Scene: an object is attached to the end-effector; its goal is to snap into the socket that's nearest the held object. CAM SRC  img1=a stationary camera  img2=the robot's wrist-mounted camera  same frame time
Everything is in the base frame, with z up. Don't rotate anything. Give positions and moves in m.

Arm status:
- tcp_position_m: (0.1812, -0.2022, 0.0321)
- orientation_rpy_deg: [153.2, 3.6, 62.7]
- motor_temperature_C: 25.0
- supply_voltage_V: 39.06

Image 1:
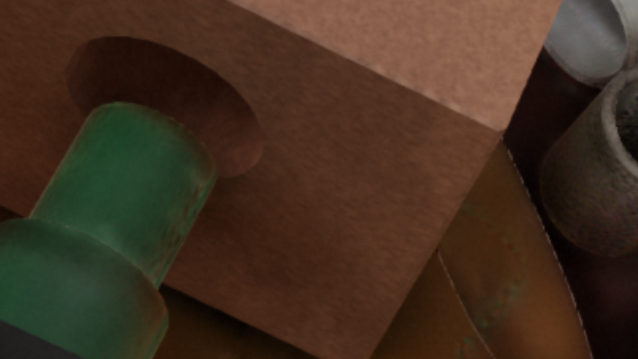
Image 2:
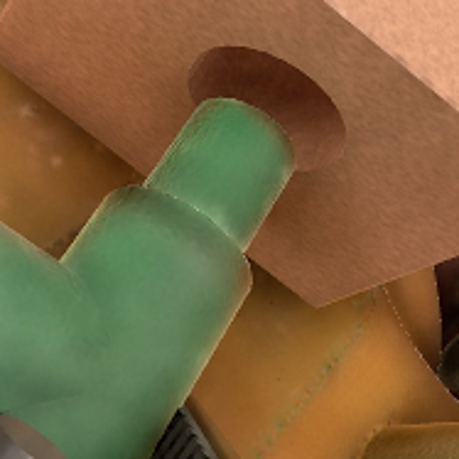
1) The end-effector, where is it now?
(0.1812, -0.2022, 0.0321)
